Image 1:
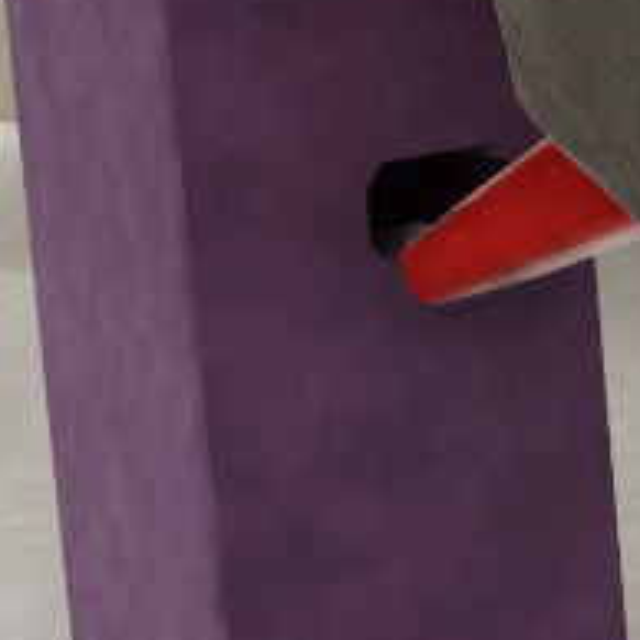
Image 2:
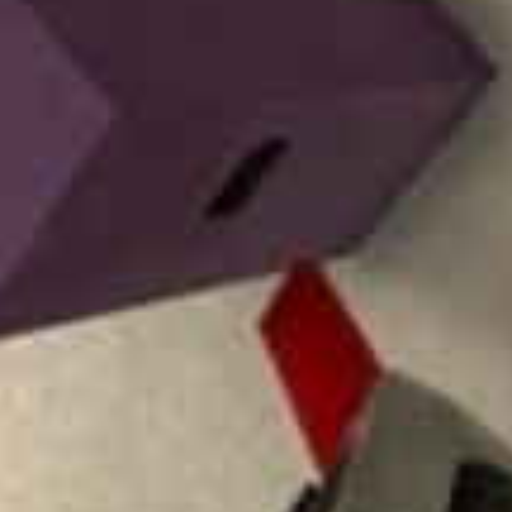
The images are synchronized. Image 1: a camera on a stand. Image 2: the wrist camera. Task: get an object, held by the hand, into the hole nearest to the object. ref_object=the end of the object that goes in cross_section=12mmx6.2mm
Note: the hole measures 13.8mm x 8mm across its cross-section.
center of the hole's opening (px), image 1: (444, 203)
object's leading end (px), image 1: (461, 265)
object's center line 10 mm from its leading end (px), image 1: (546, 219)
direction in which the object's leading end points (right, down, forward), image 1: [-0.39, 0.42, 0.82]
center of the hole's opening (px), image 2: (246, 178)
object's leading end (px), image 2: (285, 291)
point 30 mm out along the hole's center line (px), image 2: (402, 363)
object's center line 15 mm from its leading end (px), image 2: (329, 375)
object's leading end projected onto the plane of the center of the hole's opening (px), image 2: (224, 218)
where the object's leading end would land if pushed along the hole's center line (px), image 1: (367, 240)
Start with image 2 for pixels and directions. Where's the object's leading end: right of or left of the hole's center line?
left
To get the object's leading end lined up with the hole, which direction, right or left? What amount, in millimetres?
5.2 mm right
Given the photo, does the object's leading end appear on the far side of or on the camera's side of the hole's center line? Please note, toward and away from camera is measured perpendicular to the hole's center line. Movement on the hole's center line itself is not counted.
far side
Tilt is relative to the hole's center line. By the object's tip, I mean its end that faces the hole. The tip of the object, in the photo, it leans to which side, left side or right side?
right
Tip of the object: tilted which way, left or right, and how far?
8.7° to the right
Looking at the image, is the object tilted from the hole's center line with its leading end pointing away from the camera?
yes
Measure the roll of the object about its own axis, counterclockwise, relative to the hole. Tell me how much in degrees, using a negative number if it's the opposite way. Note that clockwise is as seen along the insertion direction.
2.0
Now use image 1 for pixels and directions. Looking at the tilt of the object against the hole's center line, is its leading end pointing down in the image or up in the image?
down
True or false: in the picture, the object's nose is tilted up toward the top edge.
False
